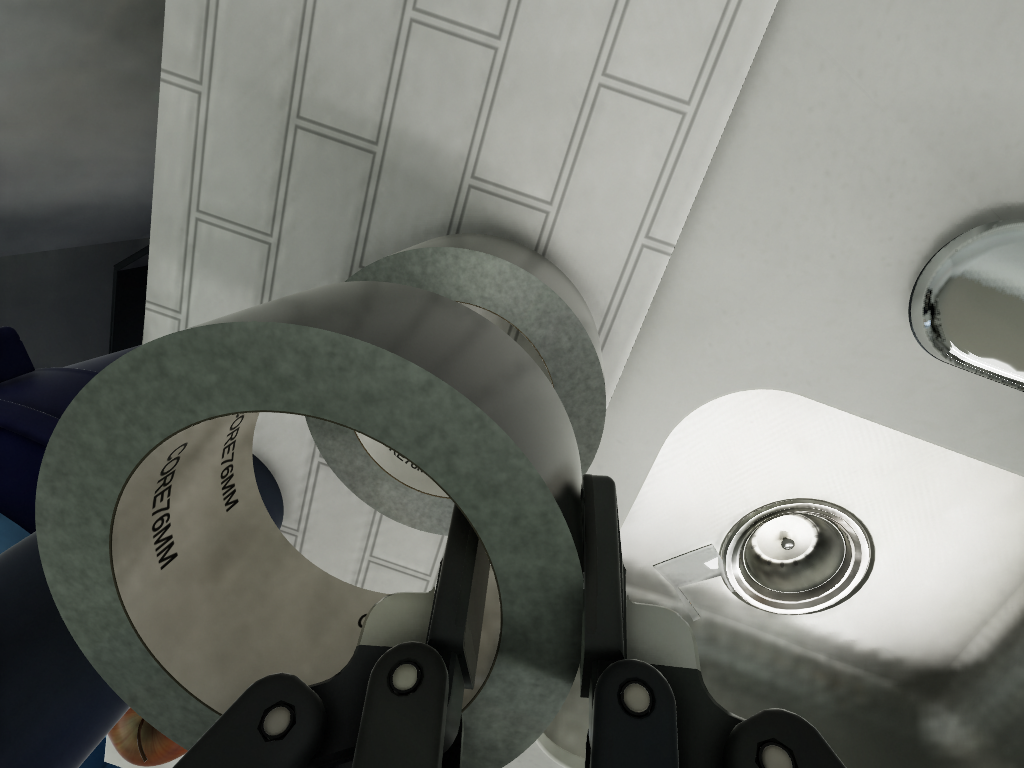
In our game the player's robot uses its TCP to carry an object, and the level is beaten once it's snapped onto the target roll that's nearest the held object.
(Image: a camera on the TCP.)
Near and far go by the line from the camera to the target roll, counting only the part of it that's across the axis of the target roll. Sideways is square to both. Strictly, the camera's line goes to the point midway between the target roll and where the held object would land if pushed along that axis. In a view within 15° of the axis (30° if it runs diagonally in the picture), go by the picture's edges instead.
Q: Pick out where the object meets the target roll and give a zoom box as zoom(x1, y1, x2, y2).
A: zoom(30, 60, 610, 640)
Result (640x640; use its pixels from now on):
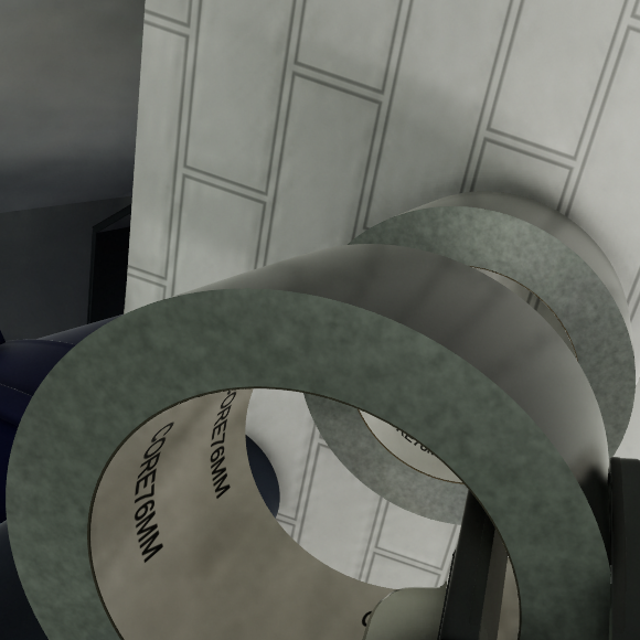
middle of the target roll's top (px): (462, 381)
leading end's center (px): (393, 462)
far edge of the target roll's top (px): (387, 501)
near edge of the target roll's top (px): (553, 234)
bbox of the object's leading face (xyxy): [187, 243, 608, 636]
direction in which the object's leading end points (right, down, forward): [0.11, -0.31, 0.94]
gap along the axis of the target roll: 52 mm
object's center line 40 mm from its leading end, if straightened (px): (324, 569)
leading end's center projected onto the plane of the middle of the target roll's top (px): (444, 382)
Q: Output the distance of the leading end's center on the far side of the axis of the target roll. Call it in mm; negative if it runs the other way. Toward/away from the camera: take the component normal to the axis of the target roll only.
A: 4
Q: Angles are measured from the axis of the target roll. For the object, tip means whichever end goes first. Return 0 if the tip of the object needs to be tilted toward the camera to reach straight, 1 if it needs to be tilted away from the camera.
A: 0
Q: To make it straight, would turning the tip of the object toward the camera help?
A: Yes
